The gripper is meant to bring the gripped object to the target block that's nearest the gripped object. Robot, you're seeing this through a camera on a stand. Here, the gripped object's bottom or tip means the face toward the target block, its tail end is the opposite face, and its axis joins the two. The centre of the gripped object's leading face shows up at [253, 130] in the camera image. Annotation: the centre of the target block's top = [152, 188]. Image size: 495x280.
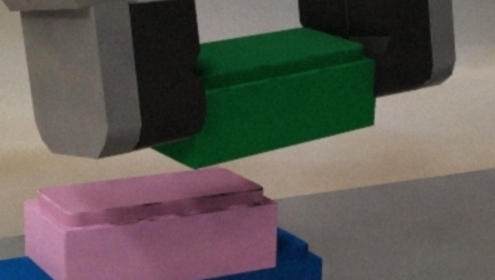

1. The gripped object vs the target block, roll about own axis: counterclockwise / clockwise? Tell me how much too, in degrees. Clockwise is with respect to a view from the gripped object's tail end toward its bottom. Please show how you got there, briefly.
Across its bottom, its midline runs from [158, 152] to [336, 111]
Matched to the target block, that would run from [147, 145] to [348, 116]
So it's rolled about 10° counterclockwise
=> counterclockwise, 10 deg
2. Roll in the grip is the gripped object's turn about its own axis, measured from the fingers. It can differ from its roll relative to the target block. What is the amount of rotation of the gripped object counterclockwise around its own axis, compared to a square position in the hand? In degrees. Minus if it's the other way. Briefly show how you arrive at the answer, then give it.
Across its bottom, its midline runs from [158, 152] to [336, 111]
Square in the fingers, that would run from [156, 151] to [338, 111]
So it's rolled about 1° counterclockwise
=> 1
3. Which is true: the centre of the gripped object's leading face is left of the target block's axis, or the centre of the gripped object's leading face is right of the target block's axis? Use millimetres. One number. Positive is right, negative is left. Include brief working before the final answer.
Bottom at [253, 130], target block at [152, 188]
Gap along the axis ≈ 8.6 mm
Pushed straight on, it lands at [251, 189]
Its miss has a component of 99.8 px right
Scale that way ≈ 7.13 px/mm
Offset = 99.8 / 7.13 = 14.0 mm
=> 14.0
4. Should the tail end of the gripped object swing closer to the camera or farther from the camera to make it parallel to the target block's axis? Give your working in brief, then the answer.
Bottom at [253, 130]
10 mm back along its center line: [255, 60]
If it were straight, that would be at [254, 59]
The difference has a component of 1.2 px closer to the camera
At about 1.21 px/mm, that's 1.2 / 1.21 = 1.0 mm
Its tail end leans asin(1.0 / 10) = 6° that way, so its bottom points farther from the camera
=> farther
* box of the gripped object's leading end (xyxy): [124, 97, 374, 169]
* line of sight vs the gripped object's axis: 71 deg
